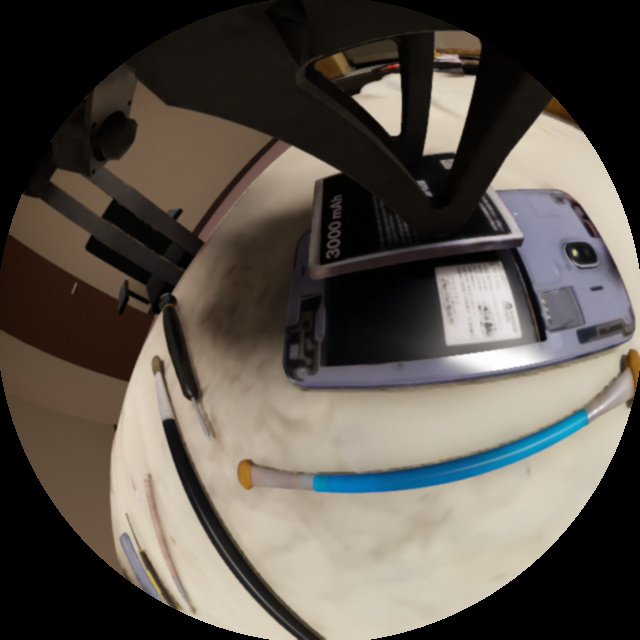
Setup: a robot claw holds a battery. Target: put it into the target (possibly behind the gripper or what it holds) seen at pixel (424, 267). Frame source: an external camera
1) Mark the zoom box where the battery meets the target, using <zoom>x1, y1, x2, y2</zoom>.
<zoom>210, 30, 580, 400</zoom>
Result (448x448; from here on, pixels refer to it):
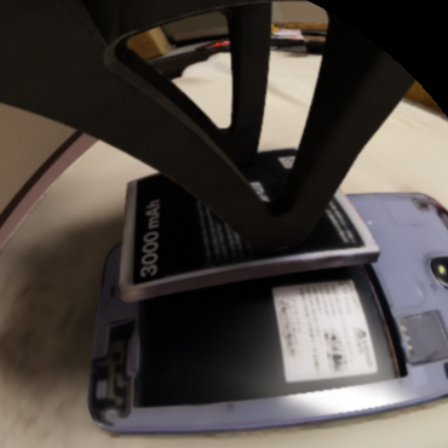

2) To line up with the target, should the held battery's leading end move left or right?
right

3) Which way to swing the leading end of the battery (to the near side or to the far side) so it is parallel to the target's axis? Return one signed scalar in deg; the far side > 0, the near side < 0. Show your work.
If it were straight, the battery would be seen about 51° from end-on
It's seen about 51° from end-on
Its upper end leans 51 - 51 = 0°
So: 0

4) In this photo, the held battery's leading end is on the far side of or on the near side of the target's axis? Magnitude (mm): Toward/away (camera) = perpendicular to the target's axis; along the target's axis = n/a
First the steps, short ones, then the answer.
Leading end at [234, 209], target at [259, 287]
Gap along the axis ≈ 7.0 mm
Pushed straight in, it lands at [237, 223]
Its miss has a component of 66.0 px to the far side
Scale that way ≈ 2.25 px/mm
Offset = 66.0 / 2.25 = 29.3 mm
So: far side, 29.3 mm

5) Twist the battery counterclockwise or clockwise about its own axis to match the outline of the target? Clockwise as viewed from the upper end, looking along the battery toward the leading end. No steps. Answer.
clockwise
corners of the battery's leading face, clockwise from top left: [131, 190], [303, 154], [378, 263], [124, 303]
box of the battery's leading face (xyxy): [124, 154, 378, 303]
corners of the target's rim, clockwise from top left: [141, 240], [337, 202], [409, 377], [133, 408]
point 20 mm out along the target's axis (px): [253, 241]
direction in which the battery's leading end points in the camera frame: [0.40, 0.37, 0.84]
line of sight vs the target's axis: 34°
